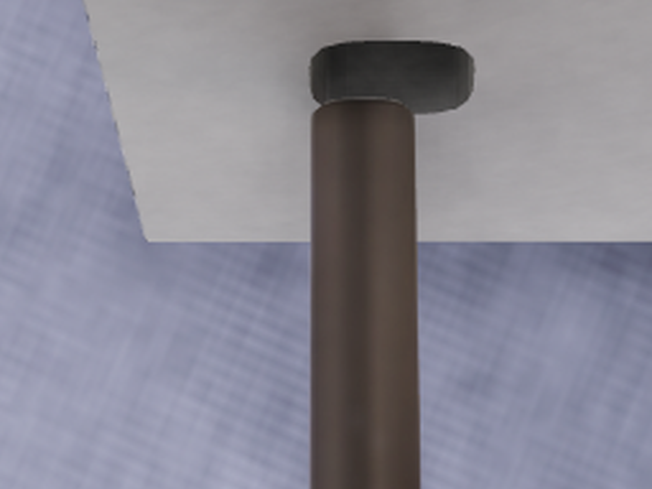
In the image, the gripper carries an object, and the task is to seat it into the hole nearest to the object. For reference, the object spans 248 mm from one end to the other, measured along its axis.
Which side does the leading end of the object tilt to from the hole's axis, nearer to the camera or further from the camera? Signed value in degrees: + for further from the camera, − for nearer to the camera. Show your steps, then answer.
If it were straight, the object would be seen about 65° from end-on
It's seen about 69° from end-on
Its rear end leans 69 - 65 = 4° further from the camera, so its leading end points nearer to the camera
=> -4

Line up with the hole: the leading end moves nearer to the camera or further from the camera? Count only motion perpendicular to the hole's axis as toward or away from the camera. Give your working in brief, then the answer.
Leading end at (362, 112), hole at (391, 78)
Gap along the axis ≈ 1.3 mm
Pushed straight in, it lands at (362, 92)
Its miss has a component of 13.9 px further from the camera
Scale that way ≈ 7.34 px/mm
Offset = 13.9 / 7.34 = 1.9 mm
=> Nearer

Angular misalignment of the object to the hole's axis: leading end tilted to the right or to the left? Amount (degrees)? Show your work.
Leading end at (362, 112)
20 mm back along its center line: (364, 445)
If it were straight, that would be at (362, 438)
The difference has a component of 2.1 px to the right
At about 17.9 px/mm, that's 2.1 / 17.9 = 0.1 mm
Its rear end leans asin(0.1 / 20) = 0° that way
=> 0°

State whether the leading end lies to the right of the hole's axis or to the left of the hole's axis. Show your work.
Leading end at (362, 112), hole at (391, 78)
Gap along the axis ≈ 1.3 mm
Pushed straight in, it lands at (362, 92)
Its miss has a component of 29.2 px to the left
Scale that way ≈ 16.57 px/mm
Offset = 29.2 / 16.57 = 1.8 mm
=> Left
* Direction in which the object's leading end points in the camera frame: [0.00, -0.90, 0.43]
